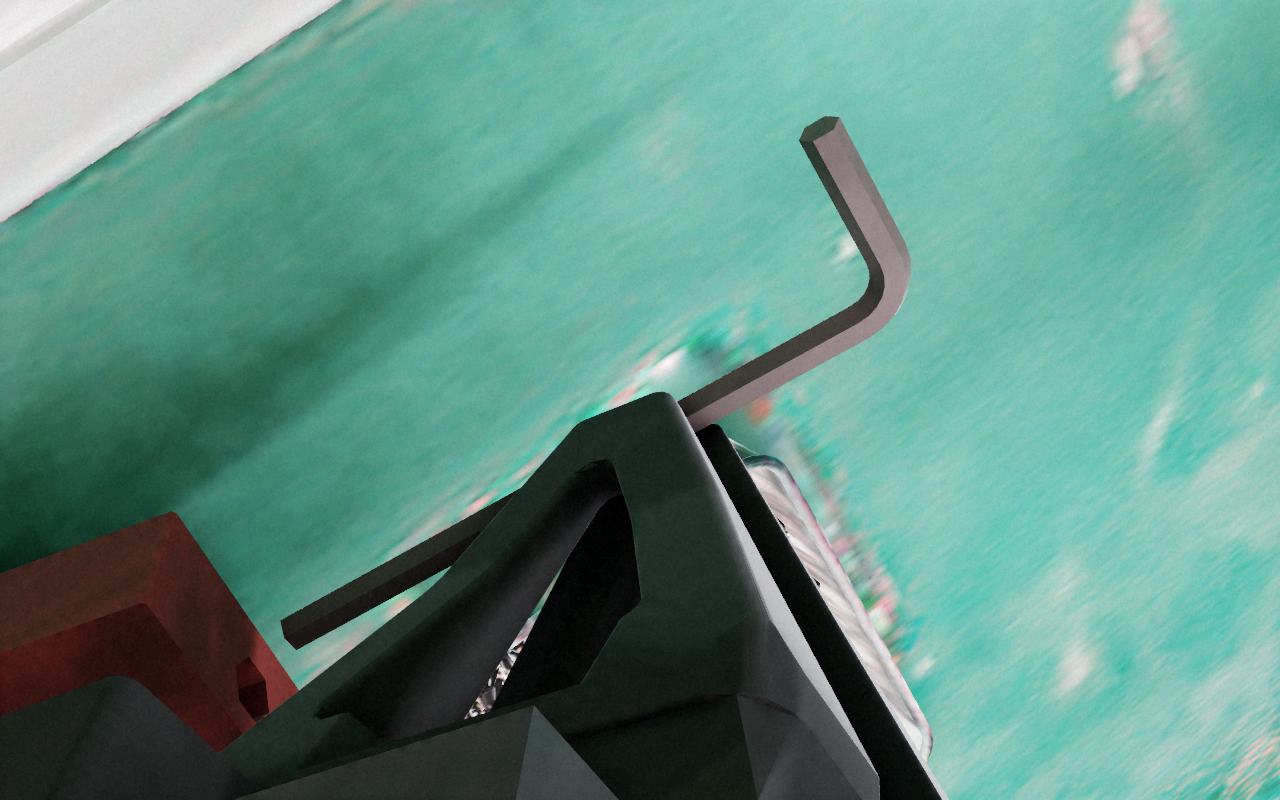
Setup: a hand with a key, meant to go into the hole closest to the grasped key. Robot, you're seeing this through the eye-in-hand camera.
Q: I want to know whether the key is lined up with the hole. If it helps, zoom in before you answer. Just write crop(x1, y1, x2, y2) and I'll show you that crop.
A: crop(140, 410, 510, 780)
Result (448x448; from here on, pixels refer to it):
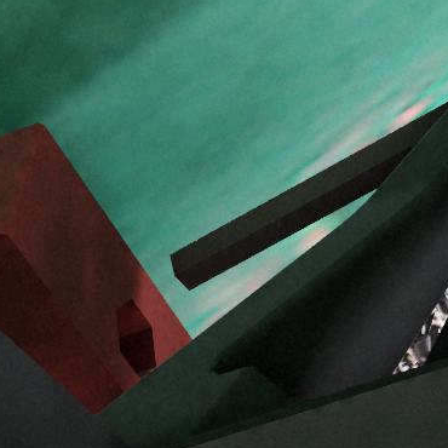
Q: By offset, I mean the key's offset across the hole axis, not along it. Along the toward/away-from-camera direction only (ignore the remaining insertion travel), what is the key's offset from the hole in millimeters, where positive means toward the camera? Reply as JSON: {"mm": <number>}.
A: {"mm": -2.1}
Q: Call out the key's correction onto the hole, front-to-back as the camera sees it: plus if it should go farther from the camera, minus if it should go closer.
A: -2.1 mm
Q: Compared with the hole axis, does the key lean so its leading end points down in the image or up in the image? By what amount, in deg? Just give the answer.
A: Down, 9°
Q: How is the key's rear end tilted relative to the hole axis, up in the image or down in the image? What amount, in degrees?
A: Up, 9°
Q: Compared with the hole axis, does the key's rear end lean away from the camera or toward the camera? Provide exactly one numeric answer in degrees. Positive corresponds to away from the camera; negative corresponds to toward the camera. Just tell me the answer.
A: -6
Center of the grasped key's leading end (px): [184, 269]
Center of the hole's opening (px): [136, 338]
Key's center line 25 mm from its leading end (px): [364, 170]
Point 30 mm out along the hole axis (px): [378, 254]
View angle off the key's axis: 62°
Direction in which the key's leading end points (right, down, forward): [-0.86, 0.48, 0.18]
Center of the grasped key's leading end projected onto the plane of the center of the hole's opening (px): [129, 289]
